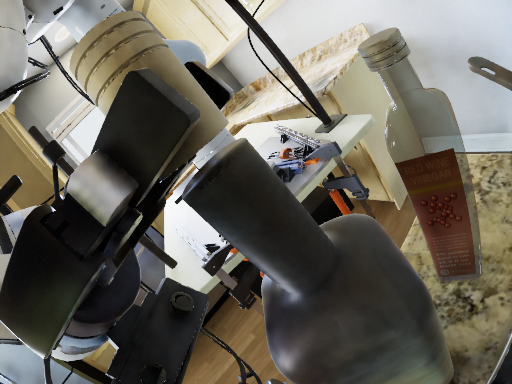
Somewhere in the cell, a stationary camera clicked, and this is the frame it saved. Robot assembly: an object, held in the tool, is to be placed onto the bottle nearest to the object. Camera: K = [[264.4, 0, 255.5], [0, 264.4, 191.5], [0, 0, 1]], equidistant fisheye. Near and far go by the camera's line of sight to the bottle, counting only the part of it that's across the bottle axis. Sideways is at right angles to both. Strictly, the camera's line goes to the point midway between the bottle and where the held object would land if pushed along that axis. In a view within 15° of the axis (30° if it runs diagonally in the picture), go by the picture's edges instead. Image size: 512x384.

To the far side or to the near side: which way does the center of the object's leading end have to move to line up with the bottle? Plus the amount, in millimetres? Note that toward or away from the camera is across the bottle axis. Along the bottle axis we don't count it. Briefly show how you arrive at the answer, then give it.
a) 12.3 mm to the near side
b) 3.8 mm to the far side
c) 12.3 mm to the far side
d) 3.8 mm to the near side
Bottom at (194, 151), bottle at (212, 167)
Gap along the axis ≈ 7.5 mm
Pushed straight on, it lands at (209, 166)
Its miss has a component of 2.4 px to the far side
Scale that way ≈ 0.63 px/mm
Offset = 2.4 / 0.63 = 3.8 mm
So: d

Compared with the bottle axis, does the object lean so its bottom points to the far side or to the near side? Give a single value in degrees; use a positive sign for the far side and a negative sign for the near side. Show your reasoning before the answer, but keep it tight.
Bottom at (194, 151)
50 mm back along its center line: (106, 44)
If it were straight, that would be at (98, 46)
The difference has a component of 4.0 px to the far side
At about 1.05 px/mm, that's 4.0 / 1.05 = 3.8 mm
Its top leans asin(3.8 / 50) = 4° that way, so its bottom points to the near side
So: -4

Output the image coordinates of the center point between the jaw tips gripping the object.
(194, 82)

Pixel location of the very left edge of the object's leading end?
(161, 180)

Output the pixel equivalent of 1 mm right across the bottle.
3.1

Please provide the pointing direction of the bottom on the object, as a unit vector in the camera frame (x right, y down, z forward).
[0.61, 0.73, 0.31]

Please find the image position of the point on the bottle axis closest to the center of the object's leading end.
(197, 150)
